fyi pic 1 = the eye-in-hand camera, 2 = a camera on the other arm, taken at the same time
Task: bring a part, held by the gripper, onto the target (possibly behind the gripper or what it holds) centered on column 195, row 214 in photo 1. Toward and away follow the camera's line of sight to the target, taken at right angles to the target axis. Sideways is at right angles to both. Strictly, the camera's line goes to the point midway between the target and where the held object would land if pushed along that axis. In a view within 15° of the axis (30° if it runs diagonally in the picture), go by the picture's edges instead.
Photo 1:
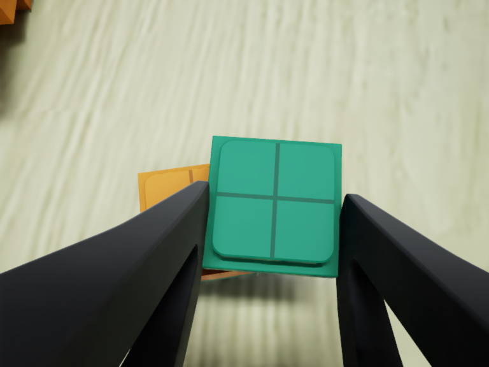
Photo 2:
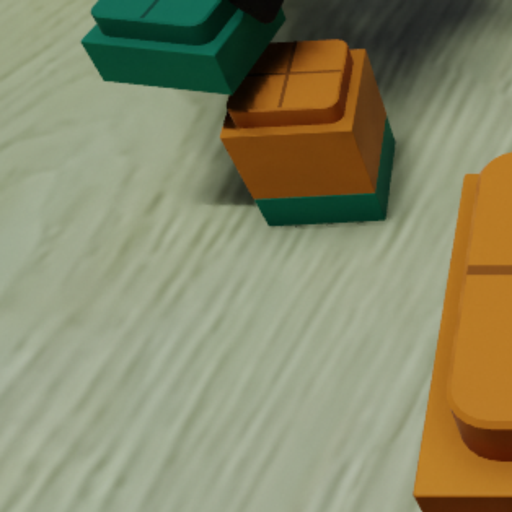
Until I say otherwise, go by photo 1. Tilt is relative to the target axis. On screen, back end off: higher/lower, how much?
Lower, 3°
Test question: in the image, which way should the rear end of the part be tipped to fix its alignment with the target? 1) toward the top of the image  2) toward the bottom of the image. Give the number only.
1
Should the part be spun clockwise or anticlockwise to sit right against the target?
anticlockwise
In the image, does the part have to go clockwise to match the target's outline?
No.
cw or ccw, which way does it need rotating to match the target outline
ccw
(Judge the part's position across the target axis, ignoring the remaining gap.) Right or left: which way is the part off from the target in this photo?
It's off to the right.
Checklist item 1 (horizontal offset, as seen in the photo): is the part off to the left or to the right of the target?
Right
